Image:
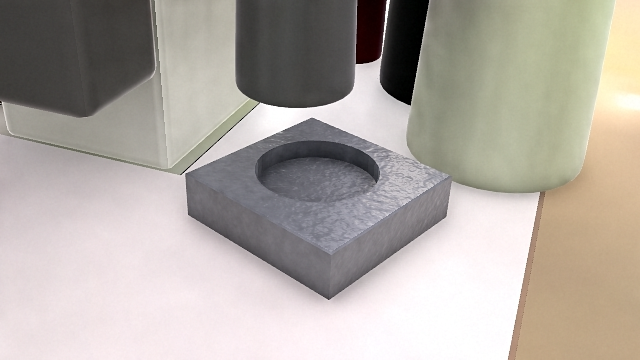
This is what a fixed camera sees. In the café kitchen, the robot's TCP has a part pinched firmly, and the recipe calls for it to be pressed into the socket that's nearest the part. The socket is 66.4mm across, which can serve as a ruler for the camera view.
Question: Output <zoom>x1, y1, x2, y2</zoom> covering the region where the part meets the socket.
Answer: <zoom>100, 0, 460, 360</zoom>
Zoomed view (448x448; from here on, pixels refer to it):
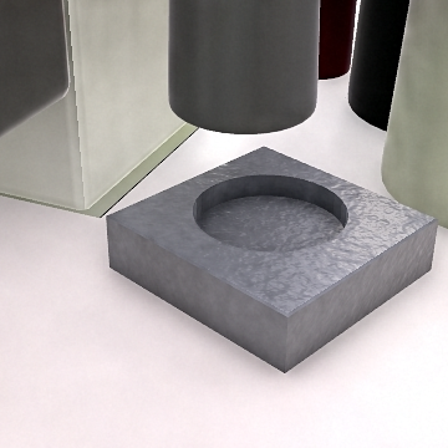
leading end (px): (242, 104)
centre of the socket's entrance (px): (270, 210)
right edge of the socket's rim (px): (348, 212)
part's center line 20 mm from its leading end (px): (243, 59)
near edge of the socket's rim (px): (270, 252)
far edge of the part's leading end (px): (244, 77)

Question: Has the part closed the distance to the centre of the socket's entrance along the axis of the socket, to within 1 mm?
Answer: no
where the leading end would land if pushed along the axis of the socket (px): (241, 192)
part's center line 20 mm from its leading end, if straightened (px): (243, 59)

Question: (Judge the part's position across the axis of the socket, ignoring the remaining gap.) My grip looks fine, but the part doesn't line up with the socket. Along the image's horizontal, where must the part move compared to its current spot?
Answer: To the right of it.

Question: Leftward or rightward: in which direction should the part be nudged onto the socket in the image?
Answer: Rightward

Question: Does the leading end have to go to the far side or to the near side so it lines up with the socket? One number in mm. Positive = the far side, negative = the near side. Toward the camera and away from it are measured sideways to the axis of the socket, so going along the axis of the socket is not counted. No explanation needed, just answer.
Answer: -15

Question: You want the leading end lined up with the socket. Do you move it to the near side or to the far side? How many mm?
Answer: near side, 15 mm
